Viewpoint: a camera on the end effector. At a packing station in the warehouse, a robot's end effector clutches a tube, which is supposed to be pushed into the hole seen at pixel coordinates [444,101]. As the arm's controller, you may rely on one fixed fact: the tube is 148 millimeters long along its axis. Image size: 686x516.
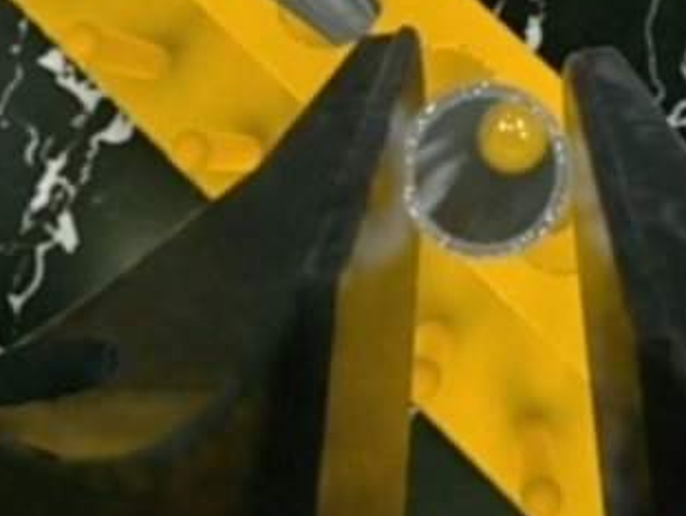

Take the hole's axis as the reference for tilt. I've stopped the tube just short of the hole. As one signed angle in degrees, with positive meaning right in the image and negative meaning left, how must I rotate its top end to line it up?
2°
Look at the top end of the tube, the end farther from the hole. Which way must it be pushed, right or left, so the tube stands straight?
Right
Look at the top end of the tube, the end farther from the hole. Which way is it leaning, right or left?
Left
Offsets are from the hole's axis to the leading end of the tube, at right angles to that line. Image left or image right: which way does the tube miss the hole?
Image right
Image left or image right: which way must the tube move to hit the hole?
Image left
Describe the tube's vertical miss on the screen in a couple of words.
Too far down
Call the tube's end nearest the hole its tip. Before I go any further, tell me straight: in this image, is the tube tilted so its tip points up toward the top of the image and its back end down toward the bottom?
Yes
